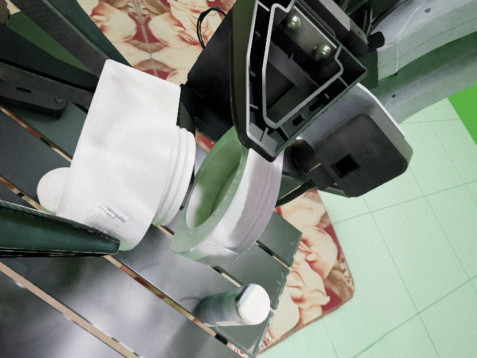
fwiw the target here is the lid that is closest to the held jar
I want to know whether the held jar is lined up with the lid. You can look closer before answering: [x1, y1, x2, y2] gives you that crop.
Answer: [20, 100, 250, 330]
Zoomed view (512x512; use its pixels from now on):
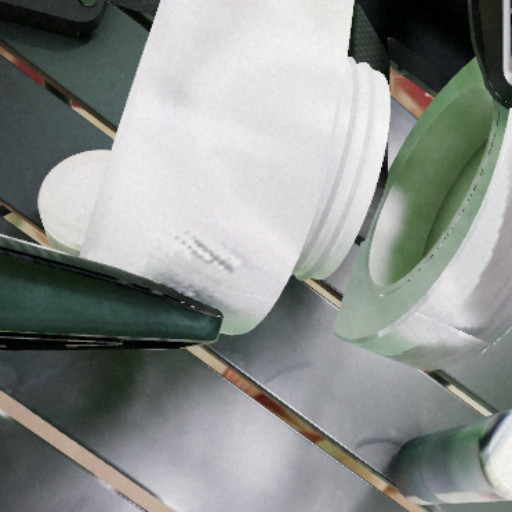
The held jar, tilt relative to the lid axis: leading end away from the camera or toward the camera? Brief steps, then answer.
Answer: If it were straight, the held jar would be seen about 79° from end-on
It's seen about 75° from end-on
Its rear end leans 79 - 75 = 4° toward the camera, so its leading end points away from the camera
Answer: away
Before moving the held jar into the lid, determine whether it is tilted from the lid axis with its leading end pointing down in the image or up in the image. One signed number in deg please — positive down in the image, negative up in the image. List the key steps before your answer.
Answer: Leading end at (344, 173)
30 mm back along its center line: (151, 118)
If it were straight, that would be at (168, 80)
The difference has a component of 40.1 px down in the image
At about 6.8 px/mm, that's 40.1 / 6.8 = 5.9 mm
Its rear end leans asin(5.9 / 30) = 11° that way, so its leading end points up in the image
Answer: -11
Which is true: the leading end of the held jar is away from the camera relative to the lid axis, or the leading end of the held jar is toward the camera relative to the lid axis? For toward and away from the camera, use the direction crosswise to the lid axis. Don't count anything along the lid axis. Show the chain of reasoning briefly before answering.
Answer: Leading end at (344, 173), lid at (426, 182)
Gap along the axis ≈ 12.6 mm
Pushed straight in, it lands at (408, 207)
Its miss has a component of 3.7 px away from the camera
Scale that way ≈ 1.75 px/mm
Offset = 3.7 / 1.75 = 2.1 mm
Answer: away
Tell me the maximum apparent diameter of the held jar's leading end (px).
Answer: 216 px
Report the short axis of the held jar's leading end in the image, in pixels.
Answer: 59 px
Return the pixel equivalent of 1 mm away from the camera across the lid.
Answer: 1.8
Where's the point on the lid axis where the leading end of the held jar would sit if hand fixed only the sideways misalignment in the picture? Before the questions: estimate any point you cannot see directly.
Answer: (362, 147)
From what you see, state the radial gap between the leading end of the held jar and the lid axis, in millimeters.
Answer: 5.6 mm
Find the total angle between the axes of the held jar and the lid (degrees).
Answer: 12 degrees
